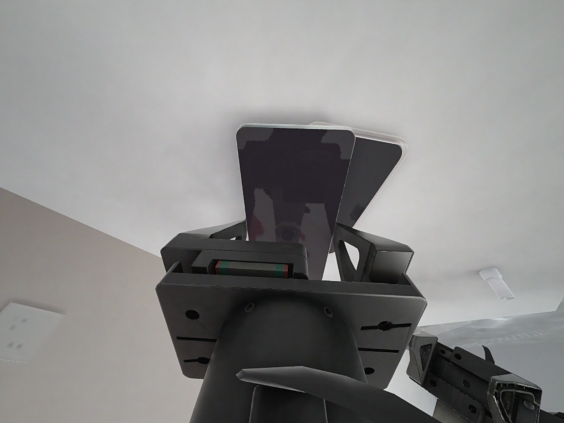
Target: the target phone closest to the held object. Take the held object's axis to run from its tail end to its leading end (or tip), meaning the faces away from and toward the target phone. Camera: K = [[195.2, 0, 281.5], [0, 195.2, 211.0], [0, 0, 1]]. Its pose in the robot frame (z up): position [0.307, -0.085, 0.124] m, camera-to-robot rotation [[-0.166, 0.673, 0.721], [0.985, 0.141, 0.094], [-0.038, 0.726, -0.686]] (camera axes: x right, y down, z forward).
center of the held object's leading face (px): [290, 224]
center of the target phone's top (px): [325, 210]
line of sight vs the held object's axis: 41°
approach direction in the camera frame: [0.04, -0.73, 0.69]
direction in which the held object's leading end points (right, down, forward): [0.05, -0.60, 0.80]
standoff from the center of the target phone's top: 17.7 mm
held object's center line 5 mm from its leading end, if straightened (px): [290, 228]
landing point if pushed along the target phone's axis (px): [290, 209]
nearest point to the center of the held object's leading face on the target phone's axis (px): [327, 225]
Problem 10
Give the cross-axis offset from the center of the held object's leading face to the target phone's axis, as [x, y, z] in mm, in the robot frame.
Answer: [-5.8, 32.9, 0.0]
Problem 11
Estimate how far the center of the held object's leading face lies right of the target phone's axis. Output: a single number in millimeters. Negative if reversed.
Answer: -33.1
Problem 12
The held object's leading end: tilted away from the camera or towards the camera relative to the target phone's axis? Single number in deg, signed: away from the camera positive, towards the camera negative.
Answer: 10
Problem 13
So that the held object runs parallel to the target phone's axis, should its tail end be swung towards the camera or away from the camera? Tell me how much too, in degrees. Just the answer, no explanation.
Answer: away, 10°
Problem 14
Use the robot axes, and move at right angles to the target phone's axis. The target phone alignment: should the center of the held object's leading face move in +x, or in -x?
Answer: -x
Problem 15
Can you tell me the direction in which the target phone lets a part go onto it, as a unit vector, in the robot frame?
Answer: [0.00, 0.00, -1.00]
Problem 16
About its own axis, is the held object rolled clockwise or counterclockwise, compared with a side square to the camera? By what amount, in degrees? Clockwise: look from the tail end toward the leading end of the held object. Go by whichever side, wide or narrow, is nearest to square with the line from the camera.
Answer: clockwise, 1°
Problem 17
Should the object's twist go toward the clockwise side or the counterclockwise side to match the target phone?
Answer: clockwise
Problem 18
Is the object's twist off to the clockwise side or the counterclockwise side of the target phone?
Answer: counterclockwise
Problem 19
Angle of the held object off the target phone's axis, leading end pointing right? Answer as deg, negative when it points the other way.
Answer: -1
